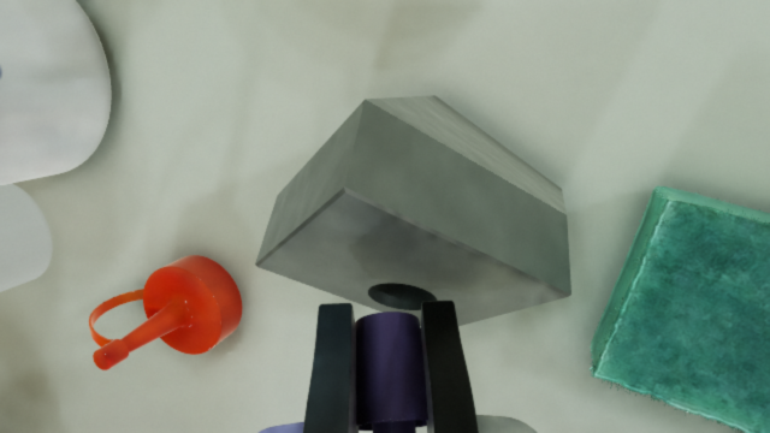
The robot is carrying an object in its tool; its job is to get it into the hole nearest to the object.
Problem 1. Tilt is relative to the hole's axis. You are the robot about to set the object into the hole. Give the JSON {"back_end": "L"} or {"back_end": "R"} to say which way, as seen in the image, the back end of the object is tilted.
{"back_end": "R"}

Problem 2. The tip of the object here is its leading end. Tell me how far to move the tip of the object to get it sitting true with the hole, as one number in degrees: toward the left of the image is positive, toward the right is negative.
-12°

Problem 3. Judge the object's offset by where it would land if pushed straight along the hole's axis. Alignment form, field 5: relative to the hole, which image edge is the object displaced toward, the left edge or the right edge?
Left edge

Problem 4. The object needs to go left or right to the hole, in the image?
Right

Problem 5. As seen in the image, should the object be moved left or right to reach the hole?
Right

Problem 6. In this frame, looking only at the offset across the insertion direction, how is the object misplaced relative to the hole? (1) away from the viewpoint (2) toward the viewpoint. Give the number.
2

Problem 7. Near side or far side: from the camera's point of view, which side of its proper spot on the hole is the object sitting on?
Near side

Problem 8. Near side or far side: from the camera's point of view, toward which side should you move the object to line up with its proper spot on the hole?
Far side
